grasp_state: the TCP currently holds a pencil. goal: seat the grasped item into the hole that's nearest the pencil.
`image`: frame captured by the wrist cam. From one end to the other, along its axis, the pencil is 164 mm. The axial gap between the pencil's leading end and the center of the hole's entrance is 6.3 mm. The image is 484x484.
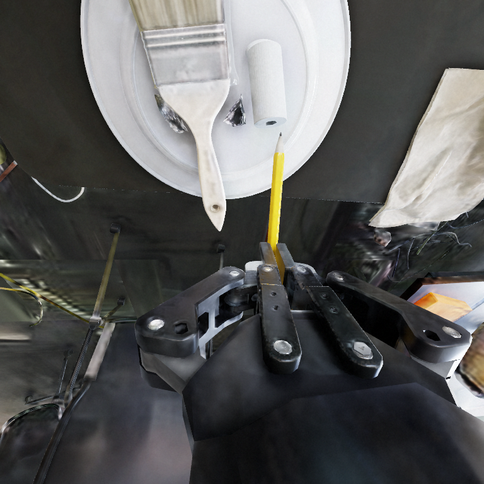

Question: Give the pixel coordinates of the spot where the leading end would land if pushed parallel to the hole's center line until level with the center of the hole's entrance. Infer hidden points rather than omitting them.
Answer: (280, 122)
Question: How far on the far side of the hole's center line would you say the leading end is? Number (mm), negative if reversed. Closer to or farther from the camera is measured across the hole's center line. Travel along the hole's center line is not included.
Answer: 2
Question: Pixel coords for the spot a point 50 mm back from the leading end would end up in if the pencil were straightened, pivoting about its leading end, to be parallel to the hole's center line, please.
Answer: (287, 207)
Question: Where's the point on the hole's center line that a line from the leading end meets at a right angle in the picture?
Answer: (271, 133)
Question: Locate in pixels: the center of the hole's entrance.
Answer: (270, 123)
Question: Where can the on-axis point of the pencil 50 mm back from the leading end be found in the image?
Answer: (275, 208)
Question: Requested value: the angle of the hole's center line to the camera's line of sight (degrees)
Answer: 73 degrees
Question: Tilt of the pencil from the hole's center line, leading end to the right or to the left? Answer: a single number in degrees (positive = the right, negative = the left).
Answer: 10
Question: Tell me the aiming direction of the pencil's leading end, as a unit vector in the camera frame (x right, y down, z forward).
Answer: [0.05, -0.98, -0.17]
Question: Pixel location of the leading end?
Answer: (280, 132)
